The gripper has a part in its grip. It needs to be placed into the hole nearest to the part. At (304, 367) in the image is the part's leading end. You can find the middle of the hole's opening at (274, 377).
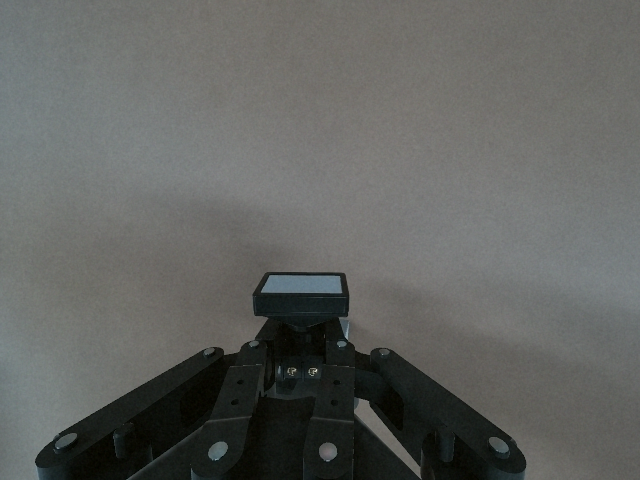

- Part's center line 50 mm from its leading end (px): (303, 296)
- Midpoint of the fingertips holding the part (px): (305, 325)
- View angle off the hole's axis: 58 deg
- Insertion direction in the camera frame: [-0.08, 1.00, 0.05]
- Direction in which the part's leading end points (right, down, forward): [0.00, 0.96, 0.26]
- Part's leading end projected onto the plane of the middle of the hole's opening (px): (304, 376)
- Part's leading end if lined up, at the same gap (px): (275, 368)
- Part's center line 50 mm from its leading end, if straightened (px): (311, 290)

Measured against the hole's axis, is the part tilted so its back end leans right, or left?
Left

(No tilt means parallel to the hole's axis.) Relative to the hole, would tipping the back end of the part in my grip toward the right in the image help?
Yes

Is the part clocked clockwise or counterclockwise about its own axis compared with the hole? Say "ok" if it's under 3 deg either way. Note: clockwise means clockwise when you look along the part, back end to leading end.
Counterclockwise

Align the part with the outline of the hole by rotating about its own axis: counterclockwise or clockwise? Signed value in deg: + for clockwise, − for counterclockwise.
+11

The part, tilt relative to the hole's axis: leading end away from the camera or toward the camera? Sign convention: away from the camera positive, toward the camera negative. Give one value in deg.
+12

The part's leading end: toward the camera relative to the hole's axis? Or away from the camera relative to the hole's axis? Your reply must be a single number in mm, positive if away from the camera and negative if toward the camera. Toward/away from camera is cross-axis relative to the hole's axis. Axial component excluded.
+2.5
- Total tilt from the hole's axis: 13 deg
